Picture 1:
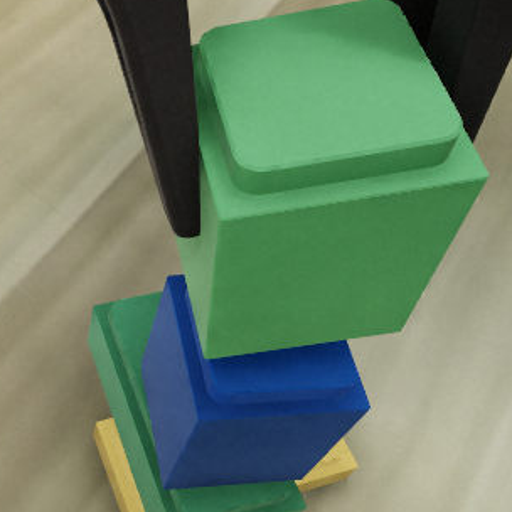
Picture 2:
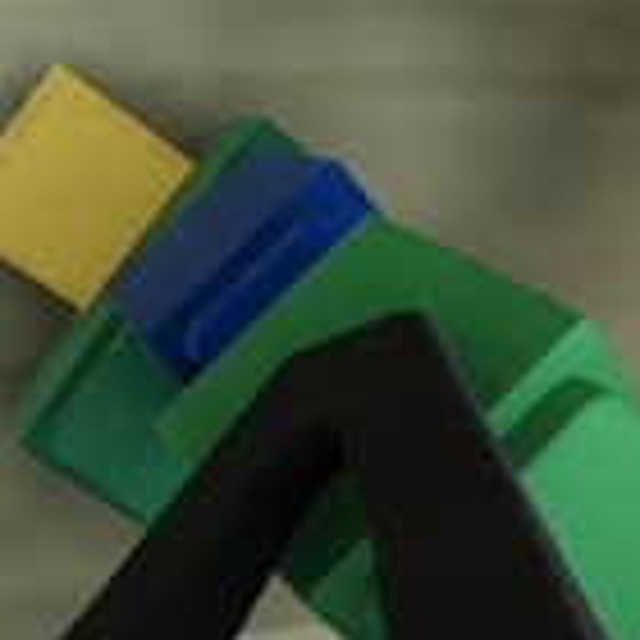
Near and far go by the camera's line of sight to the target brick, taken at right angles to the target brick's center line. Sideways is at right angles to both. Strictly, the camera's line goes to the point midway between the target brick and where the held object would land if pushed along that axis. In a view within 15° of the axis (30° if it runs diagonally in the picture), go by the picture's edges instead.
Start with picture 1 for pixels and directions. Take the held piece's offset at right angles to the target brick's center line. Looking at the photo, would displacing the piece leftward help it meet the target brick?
No
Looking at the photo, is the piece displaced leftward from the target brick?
Yes
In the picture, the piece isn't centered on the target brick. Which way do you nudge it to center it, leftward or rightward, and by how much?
Rightward, 3.8 mm
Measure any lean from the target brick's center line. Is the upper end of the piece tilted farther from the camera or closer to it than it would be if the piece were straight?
closer
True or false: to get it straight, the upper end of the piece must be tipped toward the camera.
False
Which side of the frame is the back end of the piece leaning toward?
Left
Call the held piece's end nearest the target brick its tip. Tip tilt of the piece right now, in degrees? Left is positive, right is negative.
-7°
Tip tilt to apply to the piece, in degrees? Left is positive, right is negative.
+7°
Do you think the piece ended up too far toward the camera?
No
